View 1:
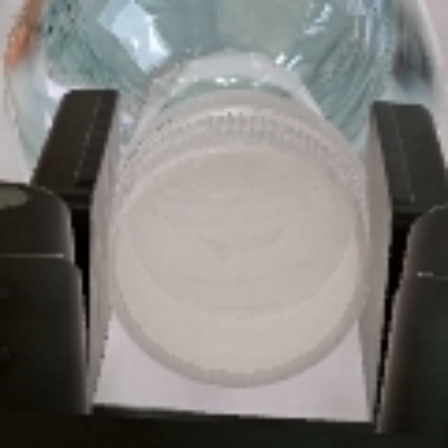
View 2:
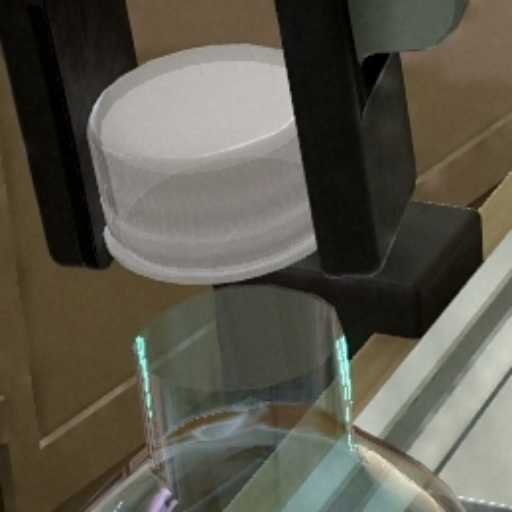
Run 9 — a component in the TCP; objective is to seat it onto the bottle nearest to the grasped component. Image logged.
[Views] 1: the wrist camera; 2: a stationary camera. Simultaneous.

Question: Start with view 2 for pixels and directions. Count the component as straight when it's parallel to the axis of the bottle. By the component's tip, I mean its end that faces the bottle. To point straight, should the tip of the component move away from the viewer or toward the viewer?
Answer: toward

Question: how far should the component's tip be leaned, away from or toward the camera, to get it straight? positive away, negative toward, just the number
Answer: -5°

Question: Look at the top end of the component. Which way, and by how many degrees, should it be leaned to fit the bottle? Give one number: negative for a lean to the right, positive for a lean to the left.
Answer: -5°

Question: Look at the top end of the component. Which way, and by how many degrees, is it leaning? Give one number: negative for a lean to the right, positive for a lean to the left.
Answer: +5°

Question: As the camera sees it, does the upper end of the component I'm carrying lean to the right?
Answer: No
